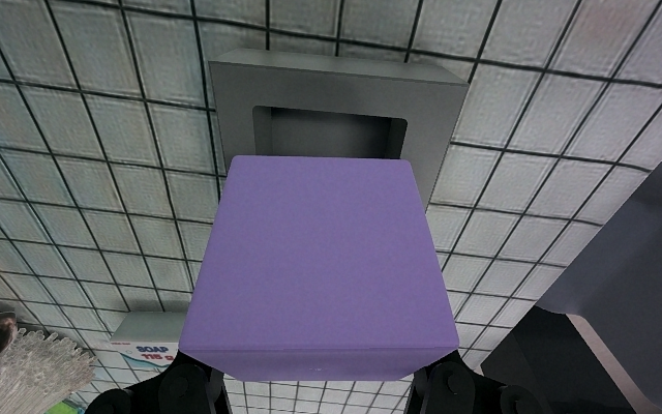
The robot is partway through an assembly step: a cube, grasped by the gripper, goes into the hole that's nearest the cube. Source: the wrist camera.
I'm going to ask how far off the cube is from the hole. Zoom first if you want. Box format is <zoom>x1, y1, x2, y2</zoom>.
<zoom>100, 20, 480, 400</zoom>
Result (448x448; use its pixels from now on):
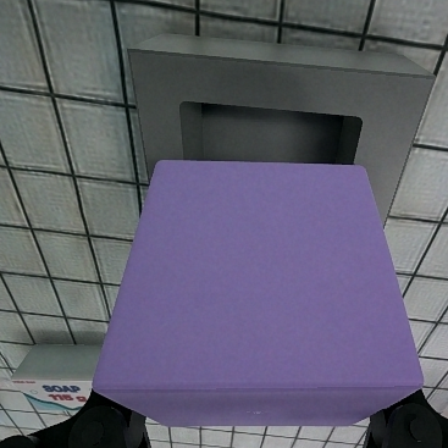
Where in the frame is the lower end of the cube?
(262, 223)
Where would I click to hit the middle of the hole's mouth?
(266, 188)
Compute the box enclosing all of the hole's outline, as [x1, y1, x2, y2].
[178, 100, 365, 254]
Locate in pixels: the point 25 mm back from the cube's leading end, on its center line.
(261, 278)
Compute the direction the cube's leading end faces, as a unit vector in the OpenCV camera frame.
[-0.01, -0.79, 0.61]
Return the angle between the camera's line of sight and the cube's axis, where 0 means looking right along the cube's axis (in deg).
53
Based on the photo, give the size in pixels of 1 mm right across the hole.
2.3
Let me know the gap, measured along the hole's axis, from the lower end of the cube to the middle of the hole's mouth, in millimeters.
18.2
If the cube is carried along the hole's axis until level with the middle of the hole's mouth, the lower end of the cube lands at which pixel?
(264, 199)
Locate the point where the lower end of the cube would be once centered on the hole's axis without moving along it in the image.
(263, 211)
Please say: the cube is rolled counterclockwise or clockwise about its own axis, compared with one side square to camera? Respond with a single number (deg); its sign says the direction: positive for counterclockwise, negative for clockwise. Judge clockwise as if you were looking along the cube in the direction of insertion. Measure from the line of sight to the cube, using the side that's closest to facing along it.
-1
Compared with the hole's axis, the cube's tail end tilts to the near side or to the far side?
Far side
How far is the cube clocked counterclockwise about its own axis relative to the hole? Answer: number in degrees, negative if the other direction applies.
2
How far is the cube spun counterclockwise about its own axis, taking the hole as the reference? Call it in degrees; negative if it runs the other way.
2
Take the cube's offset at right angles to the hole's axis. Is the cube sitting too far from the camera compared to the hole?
Yes
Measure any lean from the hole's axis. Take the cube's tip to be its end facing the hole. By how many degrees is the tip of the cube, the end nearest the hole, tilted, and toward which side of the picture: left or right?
4° to the left
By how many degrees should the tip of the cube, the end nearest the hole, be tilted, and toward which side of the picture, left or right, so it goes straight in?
4° to the right
